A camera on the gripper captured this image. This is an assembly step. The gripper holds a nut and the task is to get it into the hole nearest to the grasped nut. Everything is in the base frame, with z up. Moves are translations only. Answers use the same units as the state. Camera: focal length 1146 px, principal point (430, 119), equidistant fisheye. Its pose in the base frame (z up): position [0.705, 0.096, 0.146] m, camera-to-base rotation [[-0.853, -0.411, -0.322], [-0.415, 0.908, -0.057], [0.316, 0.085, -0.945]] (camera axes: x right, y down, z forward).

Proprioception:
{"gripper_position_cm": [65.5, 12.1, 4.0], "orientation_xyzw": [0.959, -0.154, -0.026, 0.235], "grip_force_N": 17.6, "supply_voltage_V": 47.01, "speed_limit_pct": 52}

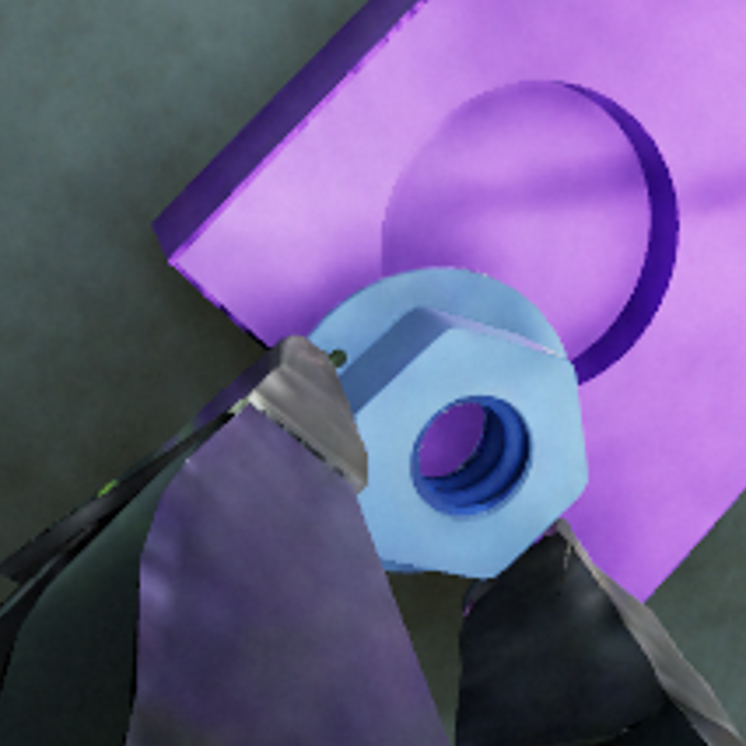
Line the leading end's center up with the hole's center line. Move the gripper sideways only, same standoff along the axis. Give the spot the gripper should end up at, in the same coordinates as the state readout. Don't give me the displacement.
[64.6, 9.9, 4.0]
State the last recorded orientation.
[0.959, -0.154, -0.026, 0.235]
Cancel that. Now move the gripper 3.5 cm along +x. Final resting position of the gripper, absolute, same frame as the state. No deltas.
[69.0, 12.1, 4.0]
